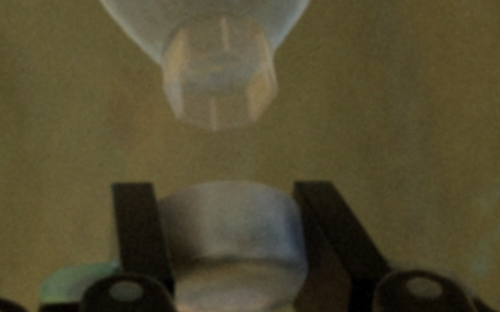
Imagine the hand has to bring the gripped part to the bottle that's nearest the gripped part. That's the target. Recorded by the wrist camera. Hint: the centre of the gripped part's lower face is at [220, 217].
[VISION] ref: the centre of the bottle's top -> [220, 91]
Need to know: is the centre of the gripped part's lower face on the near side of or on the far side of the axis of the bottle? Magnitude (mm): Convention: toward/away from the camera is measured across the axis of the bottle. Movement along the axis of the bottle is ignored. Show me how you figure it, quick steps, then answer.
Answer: Leading end at [220, 217], bottle at [220, 91]
Gap along the axis ≈ 35.3 mm
Pushed straight on, it lands at [208, 84]
Its miss has a component of 8.4 px to the near side
Scale that way ≈ 3.66 px/mm
Offset = 8.4 / 3.66 = 2.3 mm
Answer: 2.3 mm to the near side

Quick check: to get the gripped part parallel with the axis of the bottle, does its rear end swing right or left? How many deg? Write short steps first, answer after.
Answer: Leading end at [220, 217]
10 mm back along its center line: [225, 269]
If it were straight, that would be at [225, 262]
The difference has a component of 0.1 px right
At about 5.89 px/mm, that's 0.1 / 5.89 = 0.0 mm
Its rear end leans asin(0.0 / 10) = 0° that way
Answer: 0°

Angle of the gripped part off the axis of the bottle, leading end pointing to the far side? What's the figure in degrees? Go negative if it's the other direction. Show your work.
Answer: Leading end at [220, 217]
10 mm back along its center line: [225, 269]
If it were straight, that would be at [225, 262]
The difference has a component of 7.8 px to the far side
At about 3.57 px/mm, that's 7.8 / 3.57 = 2.2 mm
Its rear end leans asin(2.2 / 10) = 13° that way, so its leading end points to the near side
Answer: -13

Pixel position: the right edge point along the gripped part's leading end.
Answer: [302, 210]

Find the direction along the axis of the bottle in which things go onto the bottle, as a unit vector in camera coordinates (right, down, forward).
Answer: [0.01, -0.73, 0.68]

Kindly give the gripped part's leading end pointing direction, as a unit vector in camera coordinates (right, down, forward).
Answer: [-0.02, -0.86, 0.51]

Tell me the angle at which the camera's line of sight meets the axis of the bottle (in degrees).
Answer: 42

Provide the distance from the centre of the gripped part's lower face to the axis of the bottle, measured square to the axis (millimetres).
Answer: 3.2
